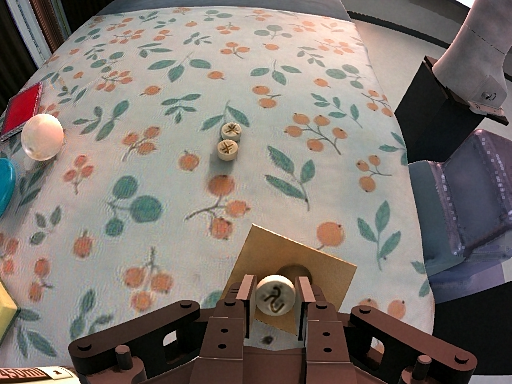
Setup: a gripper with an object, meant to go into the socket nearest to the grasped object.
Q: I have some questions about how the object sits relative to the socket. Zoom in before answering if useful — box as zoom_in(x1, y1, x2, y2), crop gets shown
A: zoom_in(200, 250, 320, 370)
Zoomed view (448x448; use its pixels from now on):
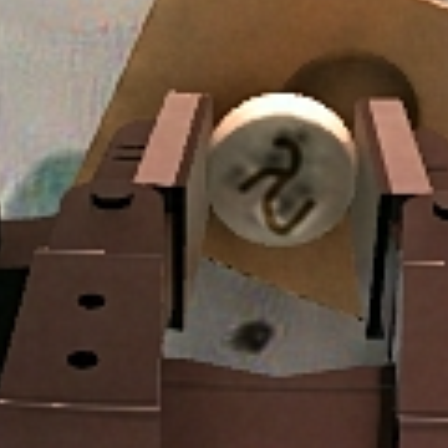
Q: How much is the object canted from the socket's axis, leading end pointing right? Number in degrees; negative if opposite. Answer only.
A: 0
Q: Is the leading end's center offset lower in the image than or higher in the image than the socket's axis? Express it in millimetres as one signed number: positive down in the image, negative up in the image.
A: 3.5
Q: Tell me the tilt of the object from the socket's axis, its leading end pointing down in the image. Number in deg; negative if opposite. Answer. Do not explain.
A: -12
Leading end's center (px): (281, 158)
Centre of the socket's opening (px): (348, 124)
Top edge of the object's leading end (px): (281, 91)
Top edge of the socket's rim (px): (347, 50)
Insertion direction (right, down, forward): [0.09, 0.22, 0.97]
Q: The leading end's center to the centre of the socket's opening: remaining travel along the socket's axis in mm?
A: Hard to tell from nearly end-on: about 2 to 21 mm. A look from the side would settle it.
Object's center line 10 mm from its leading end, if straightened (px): (280, 169)
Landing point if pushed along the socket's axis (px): (283, 144)
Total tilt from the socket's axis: 12 deg
